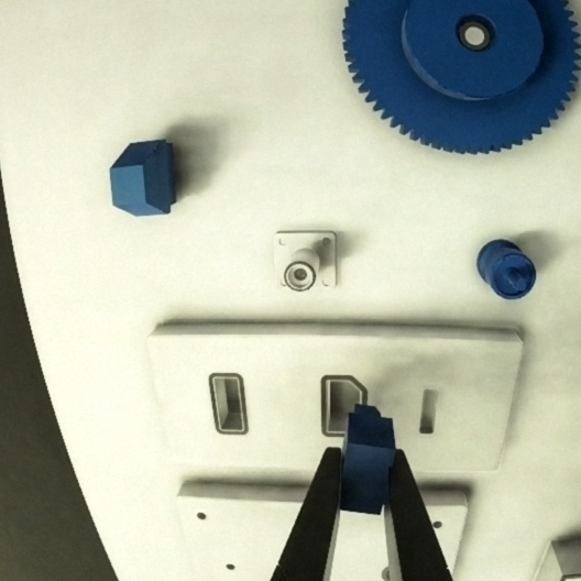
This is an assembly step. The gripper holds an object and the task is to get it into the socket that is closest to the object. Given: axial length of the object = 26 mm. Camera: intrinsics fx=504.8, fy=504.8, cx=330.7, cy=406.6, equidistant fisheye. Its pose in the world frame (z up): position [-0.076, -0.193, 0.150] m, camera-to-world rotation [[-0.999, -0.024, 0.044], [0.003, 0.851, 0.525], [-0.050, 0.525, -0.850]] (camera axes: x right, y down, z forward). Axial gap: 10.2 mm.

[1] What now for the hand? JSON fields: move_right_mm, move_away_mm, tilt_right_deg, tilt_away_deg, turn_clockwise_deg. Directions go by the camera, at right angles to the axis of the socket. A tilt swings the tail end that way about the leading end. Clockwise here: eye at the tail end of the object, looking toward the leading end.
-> {"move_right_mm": -6.2, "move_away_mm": -1.4, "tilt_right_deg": 0, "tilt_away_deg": 4, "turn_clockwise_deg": 0}
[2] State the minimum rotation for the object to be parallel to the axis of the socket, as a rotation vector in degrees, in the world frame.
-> [-4, 0, 0]
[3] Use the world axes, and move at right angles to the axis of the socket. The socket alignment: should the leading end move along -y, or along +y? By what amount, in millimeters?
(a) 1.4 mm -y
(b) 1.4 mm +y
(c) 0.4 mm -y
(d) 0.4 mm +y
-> a
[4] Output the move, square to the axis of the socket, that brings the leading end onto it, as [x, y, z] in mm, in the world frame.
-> [6.2, -1.4, 0.0]
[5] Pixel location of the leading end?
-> (363, 429)
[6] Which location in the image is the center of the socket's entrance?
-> (344, 407)
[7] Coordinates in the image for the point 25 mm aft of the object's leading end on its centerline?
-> (364, 478)
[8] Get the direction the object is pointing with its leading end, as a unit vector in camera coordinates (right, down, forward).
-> [0.05, -0.46, 0.89]
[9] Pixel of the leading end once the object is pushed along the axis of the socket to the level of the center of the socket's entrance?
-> (363, 411)
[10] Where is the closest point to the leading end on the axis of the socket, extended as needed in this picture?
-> (343, 425)
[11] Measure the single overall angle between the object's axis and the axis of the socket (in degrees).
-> 4°
